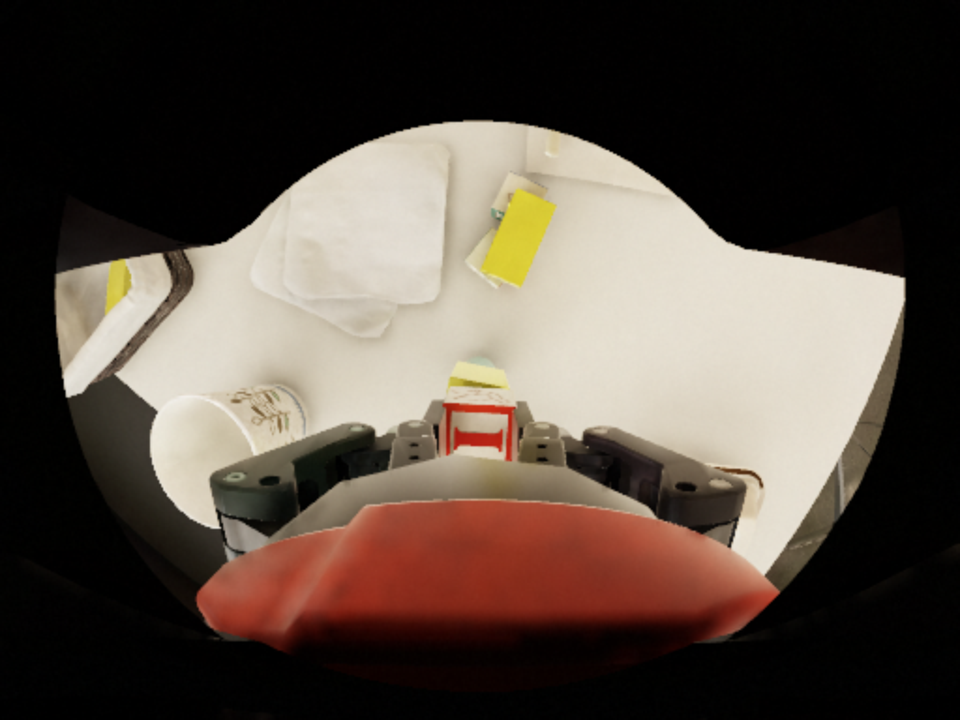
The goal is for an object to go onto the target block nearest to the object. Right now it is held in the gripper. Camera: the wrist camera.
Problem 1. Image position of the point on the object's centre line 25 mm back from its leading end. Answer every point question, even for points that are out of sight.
(478, 435)

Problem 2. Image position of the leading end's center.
(480, 418)

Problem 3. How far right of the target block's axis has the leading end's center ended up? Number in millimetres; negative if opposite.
3

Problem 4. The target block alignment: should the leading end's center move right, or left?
Left

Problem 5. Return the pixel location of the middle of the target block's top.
(473, 411)

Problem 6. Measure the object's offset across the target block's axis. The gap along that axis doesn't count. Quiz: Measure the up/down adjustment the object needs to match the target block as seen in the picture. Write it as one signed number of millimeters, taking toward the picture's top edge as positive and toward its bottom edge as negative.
+2 mm

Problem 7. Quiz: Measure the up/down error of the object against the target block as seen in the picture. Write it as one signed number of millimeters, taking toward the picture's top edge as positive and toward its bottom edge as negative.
-2 mm

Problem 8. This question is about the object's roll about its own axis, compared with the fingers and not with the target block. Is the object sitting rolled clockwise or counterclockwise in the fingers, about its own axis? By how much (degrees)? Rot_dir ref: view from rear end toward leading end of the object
Clockwise, 2°

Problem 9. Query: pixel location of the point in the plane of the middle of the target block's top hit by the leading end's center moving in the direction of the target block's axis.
(480, 416)

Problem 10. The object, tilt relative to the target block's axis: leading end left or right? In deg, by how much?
Right, 1°

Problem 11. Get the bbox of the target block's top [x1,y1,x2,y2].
[438, 376, 510, 446]

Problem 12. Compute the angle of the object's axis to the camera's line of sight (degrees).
17°

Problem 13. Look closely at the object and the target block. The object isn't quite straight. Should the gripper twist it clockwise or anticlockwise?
clockwise

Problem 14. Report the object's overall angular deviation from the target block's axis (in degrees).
2°
